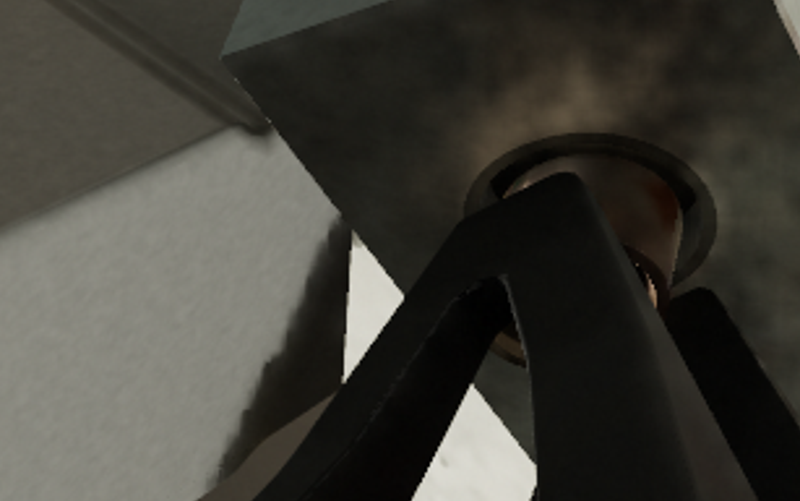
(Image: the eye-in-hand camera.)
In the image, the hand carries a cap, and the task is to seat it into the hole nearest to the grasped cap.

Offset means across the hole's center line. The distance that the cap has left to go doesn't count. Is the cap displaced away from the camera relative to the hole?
No
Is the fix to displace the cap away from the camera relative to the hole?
Yes
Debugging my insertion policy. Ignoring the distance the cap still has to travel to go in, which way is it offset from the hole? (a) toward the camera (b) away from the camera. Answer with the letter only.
a
